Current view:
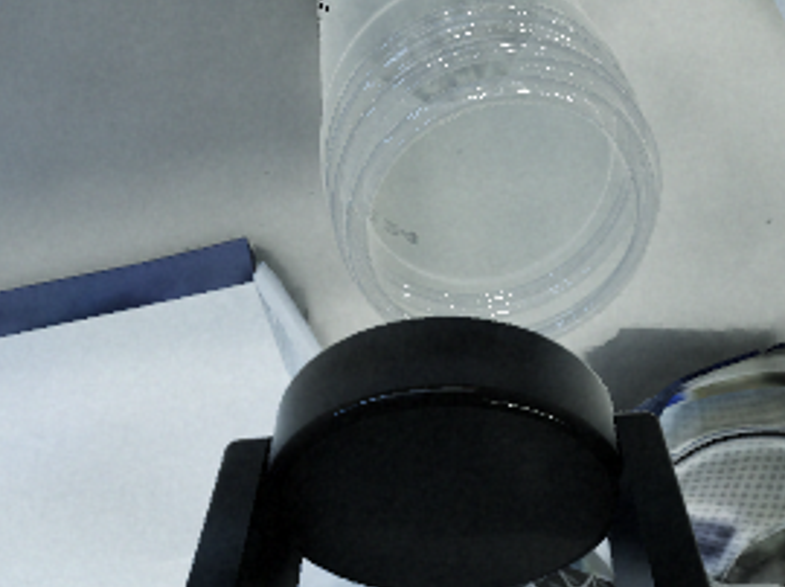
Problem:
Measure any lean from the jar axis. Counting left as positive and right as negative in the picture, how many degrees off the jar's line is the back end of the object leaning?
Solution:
7°
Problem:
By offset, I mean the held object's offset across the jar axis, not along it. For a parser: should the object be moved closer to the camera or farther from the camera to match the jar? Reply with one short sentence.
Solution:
It should be moved closer to the camera.
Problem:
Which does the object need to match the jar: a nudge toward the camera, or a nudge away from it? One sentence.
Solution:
It needs a nudge toward the camera.
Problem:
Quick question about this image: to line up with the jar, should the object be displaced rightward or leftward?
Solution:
It should be displaced rightward.
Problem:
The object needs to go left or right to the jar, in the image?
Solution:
Right
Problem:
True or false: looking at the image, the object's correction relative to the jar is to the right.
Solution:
True
